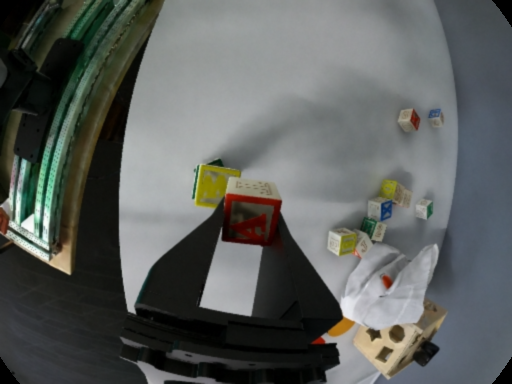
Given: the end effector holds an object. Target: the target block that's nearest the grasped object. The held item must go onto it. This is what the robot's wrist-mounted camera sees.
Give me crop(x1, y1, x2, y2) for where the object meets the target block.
crop(180, 130, 330, 280)
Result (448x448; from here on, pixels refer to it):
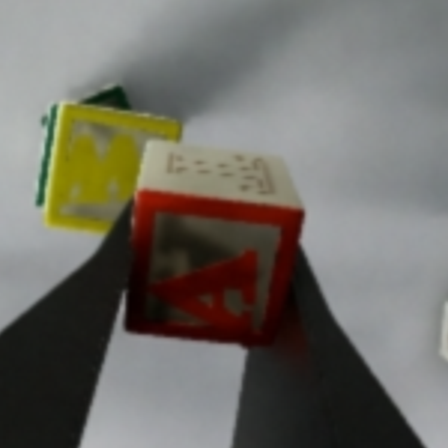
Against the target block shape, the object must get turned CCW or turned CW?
CW
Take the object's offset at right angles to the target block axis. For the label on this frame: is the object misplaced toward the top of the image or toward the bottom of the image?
Bottom
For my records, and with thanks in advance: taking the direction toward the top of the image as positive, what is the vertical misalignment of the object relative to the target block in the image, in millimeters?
-7.0 mm
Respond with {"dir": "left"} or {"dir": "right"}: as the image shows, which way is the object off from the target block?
{"dir": "right"}
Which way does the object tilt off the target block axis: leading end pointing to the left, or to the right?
Right
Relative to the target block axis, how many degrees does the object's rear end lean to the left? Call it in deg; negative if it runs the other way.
+13
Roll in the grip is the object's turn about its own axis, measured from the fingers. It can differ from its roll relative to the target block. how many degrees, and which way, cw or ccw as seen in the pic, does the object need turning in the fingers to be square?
9° cw
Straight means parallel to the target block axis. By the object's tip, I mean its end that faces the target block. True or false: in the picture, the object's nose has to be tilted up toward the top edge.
False
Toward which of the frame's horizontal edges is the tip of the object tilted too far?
Toward the top edge
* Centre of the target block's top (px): [113, 174]
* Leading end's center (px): [207, 209]
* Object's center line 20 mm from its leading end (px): [209, 249]
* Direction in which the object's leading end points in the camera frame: [-0.05, -0.36, 0.93]
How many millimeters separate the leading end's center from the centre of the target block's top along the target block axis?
Can't tell exactly when looking along the axis: roughly 6 to 22 mm. A look from the side would settle it.
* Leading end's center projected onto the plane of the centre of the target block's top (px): [193, 199]
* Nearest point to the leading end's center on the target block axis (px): [120, 182]
